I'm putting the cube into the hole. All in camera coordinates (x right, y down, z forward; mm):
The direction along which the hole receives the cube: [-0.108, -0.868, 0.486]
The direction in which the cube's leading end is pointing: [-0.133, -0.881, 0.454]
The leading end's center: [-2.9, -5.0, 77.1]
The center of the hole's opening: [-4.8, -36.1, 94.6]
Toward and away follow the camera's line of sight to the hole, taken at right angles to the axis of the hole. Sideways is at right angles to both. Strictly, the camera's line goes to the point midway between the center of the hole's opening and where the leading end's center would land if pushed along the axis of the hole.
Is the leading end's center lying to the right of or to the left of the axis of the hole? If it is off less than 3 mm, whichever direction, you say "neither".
neither

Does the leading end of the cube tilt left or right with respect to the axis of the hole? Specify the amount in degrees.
1 degree left

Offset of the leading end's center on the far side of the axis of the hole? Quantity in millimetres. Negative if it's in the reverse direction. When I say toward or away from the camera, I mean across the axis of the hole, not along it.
0

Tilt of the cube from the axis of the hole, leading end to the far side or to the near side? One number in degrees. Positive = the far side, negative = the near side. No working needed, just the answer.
-2
